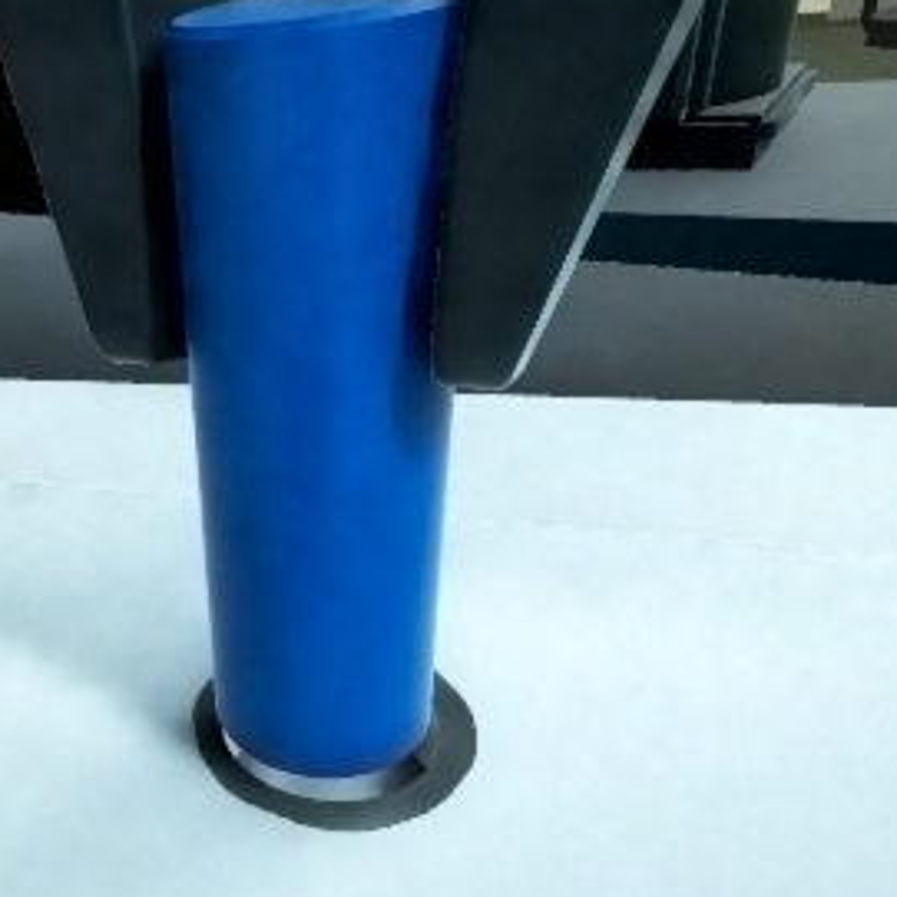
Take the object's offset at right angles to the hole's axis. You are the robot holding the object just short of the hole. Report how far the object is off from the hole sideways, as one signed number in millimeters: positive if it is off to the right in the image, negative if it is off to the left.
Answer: -0.6 mm
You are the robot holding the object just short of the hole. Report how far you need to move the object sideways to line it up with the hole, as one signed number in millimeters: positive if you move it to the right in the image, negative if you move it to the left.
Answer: +0.6 mm
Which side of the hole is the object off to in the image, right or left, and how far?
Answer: Left, 0.6 mm
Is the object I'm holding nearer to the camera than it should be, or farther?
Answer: It's nearer than it should be.
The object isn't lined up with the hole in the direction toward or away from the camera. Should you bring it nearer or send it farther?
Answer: Farther
